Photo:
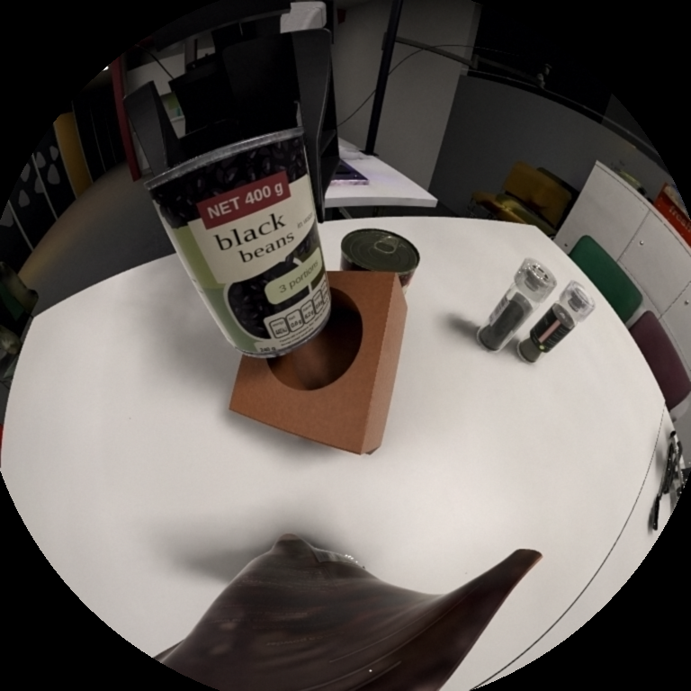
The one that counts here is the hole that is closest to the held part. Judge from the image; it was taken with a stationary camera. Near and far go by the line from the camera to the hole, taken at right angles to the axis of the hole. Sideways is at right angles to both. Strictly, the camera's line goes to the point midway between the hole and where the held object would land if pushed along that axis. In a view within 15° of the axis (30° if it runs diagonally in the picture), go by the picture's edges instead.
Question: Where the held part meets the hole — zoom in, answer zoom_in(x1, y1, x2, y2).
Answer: zoom_in(0, 90, 390, 480)
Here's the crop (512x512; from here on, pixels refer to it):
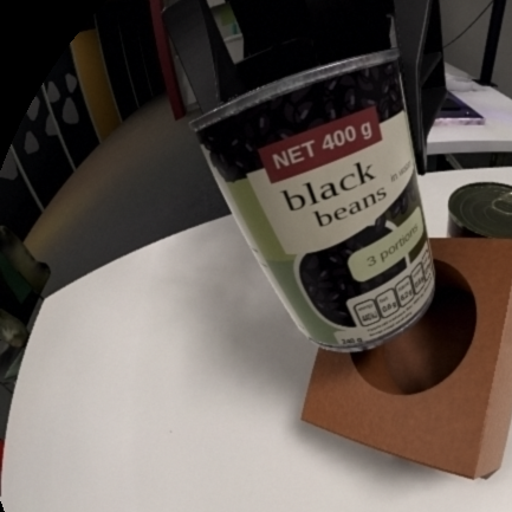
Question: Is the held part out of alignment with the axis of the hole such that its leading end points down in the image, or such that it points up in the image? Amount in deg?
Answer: Down, 25°
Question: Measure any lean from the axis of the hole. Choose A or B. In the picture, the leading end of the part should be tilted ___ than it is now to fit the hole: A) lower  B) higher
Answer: B
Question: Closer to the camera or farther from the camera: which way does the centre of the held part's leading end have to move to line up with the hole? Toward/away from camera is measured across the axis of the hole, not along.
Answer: Closer
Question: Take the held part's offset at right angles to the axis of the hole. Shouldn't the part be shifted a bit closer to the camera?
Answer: Yes
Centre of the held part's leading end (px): [364, 294]
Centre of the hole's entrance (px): [406, 322]
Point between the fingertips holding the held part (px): [323, 187]
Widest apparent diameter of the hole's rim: 144 px
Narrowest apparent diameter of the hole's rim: 120 px
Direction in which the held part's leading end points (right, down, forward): [0.10, 0.62, 0.78]
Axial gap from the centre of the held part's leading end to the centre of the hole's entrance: 17.3 mm
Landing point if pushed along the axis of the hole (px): [382, 306]
